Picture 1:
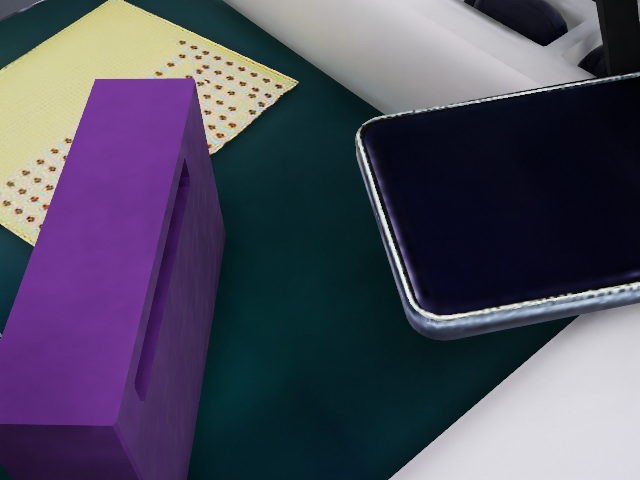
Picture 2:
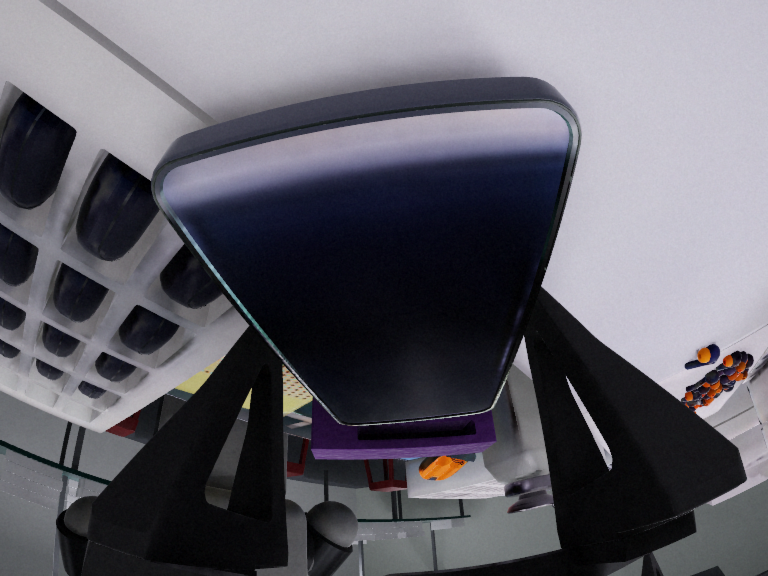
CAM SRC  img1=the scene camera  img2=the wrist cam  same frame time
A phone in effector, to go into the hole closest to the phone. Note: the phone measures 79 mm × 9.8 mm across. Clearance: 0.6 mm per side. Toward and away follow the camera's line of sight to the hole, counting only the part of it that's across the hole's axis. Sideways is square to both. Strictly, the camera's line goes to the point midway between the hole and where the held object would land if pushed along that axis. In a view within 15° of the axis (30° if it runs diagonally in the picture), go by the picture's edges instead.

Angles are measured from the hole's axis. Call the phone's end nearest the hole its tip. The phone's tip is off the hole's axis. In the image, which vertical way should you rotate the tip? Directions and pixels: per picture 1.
Up

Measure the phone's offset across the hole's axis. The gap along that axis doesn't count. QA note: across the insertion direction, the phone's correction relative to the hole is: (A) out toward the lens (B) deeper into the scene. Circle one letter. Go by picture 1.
A

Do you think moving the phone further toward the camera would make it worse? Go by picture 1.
No

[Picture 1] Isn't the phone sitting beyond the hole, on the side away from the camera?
Yes

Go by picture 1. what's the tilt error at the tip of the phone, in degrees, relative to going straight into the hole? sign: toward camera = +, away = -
+7°

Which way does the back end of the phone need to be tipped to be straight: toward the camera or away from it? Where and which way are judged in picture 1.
The back end needs to be tipped toward the camera.

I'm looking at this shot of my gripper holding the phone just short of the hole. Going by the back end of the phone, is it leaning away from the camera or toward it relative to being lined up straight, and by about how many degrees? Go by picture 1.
Away from the camera, 7°

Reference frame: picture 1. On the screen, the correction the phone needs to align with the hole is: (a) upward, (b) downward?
(b) downward
